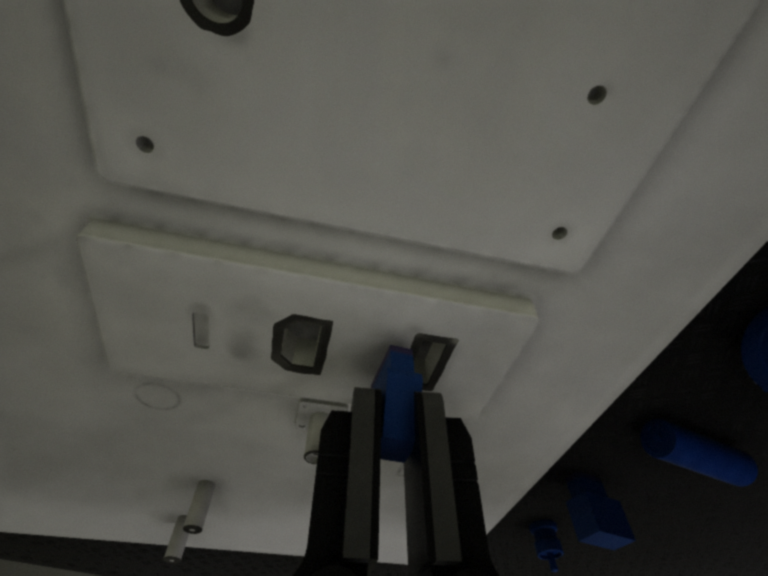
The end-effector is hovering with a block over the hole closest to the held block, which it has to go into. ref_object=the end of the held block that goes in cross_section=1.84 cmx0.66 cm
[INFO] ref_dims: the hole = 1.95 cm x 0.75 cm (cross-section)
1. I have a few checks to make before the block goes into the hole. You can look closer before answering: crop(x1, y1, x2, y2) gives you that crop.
crop(300, 310, 480, 490)
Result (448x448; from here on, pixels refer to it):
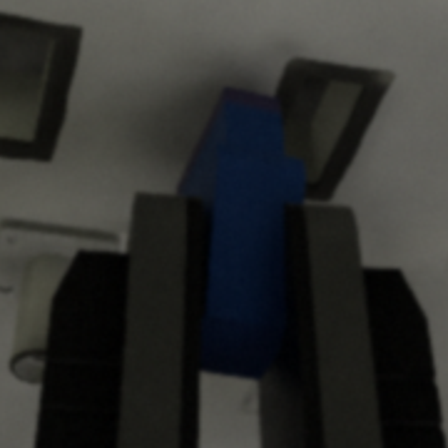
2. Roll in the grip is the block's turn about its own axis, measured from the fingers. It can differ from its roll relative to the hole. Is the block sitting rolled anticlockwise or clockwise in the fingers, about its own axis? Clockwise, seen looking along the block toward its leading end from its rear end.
clockwise
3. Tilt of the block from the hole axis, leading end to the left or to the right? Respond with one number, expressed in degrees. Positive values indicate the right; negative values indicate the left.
0
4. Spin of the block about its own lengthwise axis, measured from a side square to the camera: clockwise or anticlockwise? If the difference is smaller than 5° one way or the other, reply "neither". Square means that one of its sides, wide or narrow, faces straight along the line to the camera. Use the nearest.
clockwise
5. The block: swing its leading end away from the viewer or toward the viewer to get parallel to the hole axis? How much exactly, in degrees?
toward, 1°
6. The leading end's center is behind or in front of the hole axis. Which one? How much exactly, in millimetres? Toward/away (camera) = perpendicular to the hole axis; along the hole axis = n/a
in front, 3 mm
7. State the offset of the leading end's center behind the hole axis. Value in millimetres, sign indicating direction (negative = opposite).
-3
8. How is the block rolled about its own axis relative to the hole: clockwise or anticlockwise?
clockwise
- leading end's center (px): (226, 144)
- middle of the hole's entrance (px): (311, 135)
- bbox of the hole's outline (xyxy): [264, 78, 362, 186]
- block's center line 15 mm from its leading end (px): (230, 254)
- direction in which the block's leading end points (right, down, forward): [-0.01, -0.63, 0.78]
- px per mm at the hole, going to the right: 8.4
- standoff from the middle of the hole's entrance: 3 mm
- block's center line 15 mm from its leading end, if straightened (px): (228, 255)
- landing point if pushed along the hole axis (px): (225, 124)
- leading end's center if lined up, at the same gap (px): (313, 154)
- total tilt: 1°
